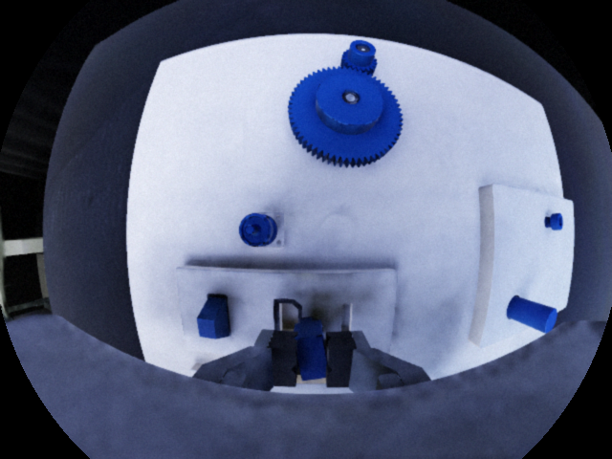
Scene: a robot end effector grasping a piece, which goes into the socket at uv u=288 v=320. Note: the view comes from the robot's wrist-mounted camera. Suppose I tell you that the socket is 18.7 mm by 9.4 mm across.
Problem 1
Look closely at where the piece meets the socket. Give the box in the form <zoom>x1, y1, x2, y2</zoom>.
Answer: <zoom>270, 290, 370, 390</zoom>
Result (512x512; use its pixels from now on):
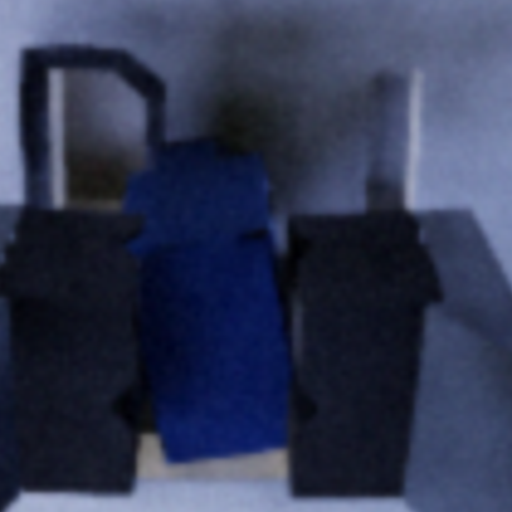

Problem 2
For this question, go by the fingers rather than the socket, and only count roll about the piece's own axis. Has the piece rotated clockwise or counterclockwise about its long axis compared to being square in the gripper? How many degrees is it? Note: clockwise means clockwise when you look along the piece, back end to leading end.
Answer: counterclockwise, 11 degrees

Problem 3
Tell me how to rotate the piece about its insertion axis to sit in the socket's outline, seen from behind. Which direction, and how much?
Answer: Clockwise, 10 degrees

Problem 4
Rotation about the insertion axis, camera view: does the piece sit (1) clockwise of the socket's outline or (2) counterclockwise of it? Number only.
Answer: 2

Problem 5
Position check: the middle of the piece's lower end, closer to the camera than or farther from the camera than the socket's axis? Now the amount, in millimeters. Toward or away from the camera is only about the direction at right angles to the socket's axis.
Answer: farther, 4.2 mm

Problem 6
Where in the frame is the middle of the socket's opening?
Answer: (97, 158)

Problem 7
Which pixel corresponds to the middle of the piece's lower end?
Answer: (216, 217)

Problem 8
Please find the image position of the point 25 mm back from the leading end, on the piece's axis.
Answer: (216, 351)

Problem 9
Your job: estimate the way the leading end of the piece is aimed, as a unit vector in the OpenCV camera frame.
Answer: [0.03, 0.03, 1.00]

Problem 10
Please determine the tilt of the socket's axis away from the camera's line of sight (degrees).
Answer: 24 degrees

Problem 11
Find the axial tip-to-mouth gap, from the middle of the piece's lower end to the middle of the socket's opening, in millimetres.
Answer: 2.0 mm

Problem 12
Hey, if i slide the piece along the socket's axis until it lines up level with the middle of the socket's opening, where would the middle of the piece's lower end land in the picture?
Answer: (216, 208)

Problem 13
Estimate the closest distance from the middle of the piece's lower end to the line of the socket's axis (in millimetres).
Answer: 12.7 mm
